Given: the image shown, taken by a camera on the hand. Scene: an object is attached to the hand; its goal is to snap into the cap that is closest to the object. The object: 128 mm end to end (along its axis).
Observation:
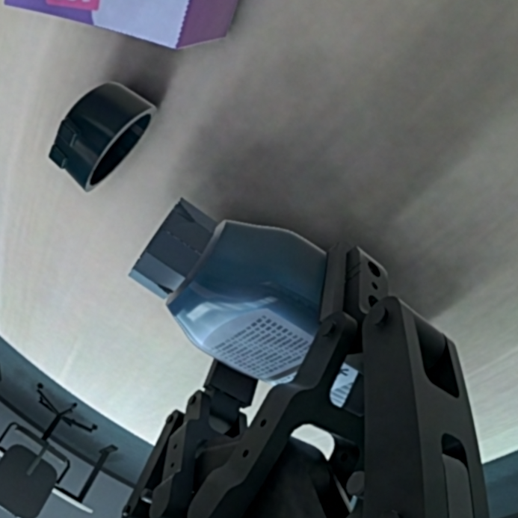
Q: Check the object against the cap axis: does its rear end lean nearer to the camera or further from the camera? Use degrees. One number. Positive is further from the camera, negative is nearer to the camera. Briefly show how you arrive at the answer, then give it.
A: If it were straight, the object would be seen about 91° from end-on
It's seen about 91° from end-on
Its rear end leans 91 - 91 = 0°
Final answer: 0

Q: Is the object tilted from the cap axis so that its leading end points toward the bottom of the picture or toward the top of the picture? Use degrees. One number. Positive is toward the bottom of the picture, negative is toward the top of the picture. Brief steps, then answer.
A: Leading end at [154, 235]
50 mm back along its center line: [261, 308]
If it were straight, that would be at [256, 315]
The difference has a component of 8.8 px toward the top of the picture
At about 2.54 px/mm, that's 8.8 / 2.54 = 3.5 mm
Its rear end leans asin(3.5 / 50) = 4° that way, so its leading end points toward the bottom of the picture
Final answer: 4
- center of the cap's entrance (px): [120, 149]
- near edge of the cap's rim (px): [114, 140]
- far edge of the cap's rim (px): [125, 157]
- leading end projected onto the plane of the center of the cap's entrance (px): [92, 182]
